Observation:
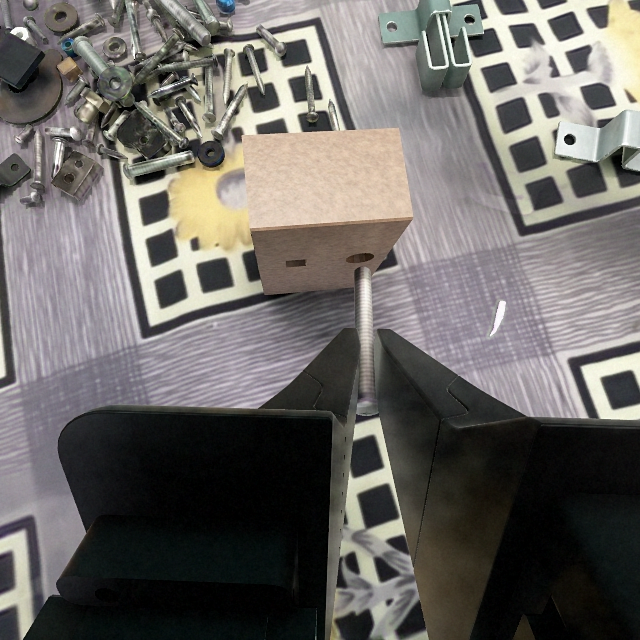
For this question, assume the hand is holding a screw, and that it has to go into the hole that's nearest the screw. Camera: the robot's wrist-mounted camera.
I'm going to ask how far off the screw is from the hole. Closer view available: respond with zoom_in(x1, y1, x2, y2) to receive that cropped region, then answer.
zoom_in(290, 240, 430, 380)
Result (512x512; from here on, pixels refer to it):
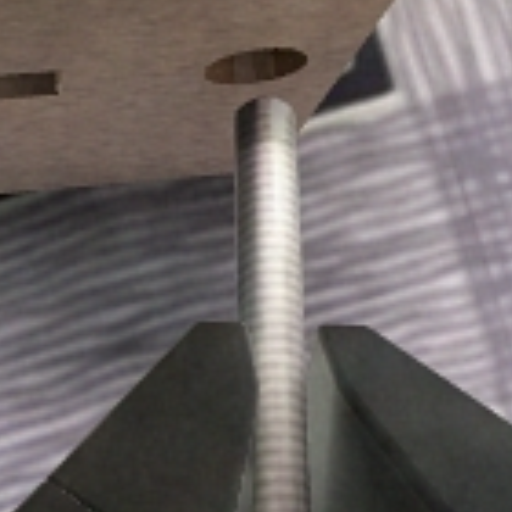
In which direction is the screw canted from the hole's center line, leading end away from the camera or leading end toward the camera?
away
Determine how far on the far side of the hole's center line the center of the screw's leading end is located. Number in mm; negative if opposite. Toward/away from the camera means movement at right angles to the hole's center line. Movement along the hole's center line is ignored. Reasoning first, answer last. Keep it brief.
Leading end at (264,111), hole at (255,67)
Gap along the axis ≈ 4.2 mm
Pushed straight in, it lands at (257,66)
Its miss has a component of 0.3 px away from the camera
Scale that way ≈ 3.43 px/mm
Offset = 0.3 / 3.43 = 0.1 mm
=> 0.1
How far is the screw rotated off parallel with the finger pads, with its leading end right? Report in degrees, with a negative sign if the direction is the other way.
0
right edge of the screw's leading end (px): (294,108)
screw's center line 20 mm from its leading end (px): (269,299)
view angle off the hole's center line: 72°
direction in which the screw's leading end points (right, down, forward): [0.03, -0.85, 0.53]
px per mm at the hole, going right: 11.1
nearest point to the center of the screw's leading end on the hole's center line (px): (261,111)
